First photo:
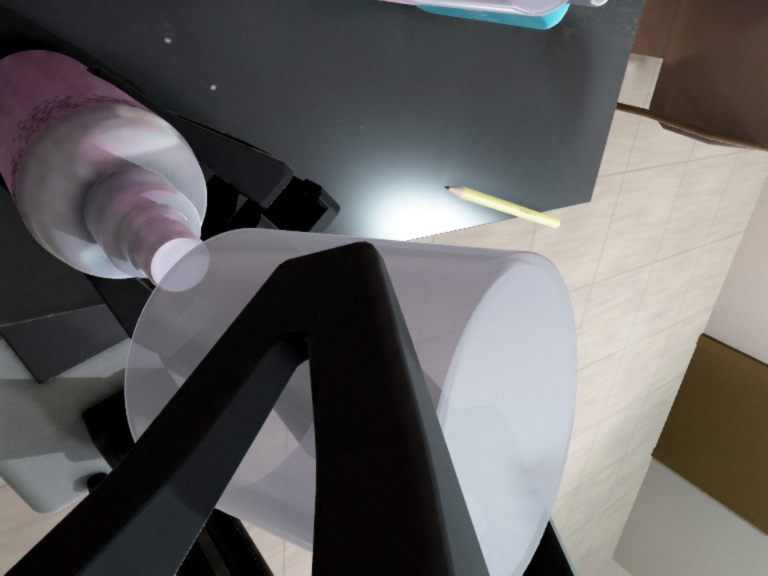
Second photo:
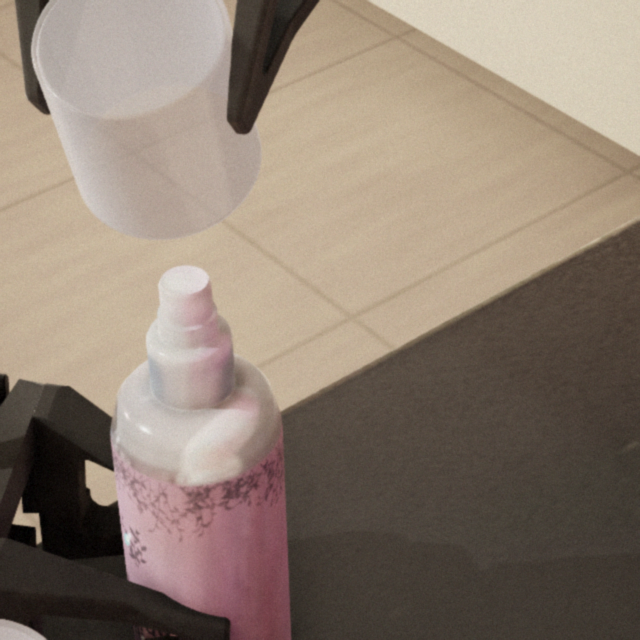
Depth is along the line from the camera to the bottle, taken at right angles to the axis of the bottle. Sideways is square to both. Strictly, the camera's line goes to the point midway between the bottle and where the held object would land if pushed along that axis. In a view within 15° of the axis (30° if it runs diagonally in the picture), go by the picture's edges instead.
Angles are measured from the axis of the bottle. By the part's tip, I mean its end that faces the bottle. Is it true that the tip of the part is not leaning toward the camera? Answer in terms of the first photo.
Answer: Yes

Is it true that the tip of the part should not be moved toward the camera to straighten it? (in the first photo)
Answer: No

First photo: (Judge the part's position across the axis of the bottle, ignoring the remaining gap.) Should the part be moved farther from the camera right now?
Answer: No

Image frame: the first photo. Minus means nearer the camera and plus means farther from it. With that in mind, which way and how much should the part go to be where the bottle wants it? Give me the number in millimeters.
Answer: -2.6 mm

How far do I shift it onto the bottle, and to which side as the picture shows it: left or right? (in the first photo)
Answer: 2.6 mm to the right

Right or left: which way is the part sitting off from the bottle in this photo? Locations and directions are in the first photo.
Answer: left

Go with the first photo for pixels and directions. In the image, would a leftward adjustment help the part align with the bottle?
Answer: No

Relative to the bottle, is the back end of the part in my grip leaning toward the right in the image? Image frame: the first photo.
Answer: Yes

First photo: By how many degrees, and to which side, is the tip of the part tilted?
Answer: 23° to the left
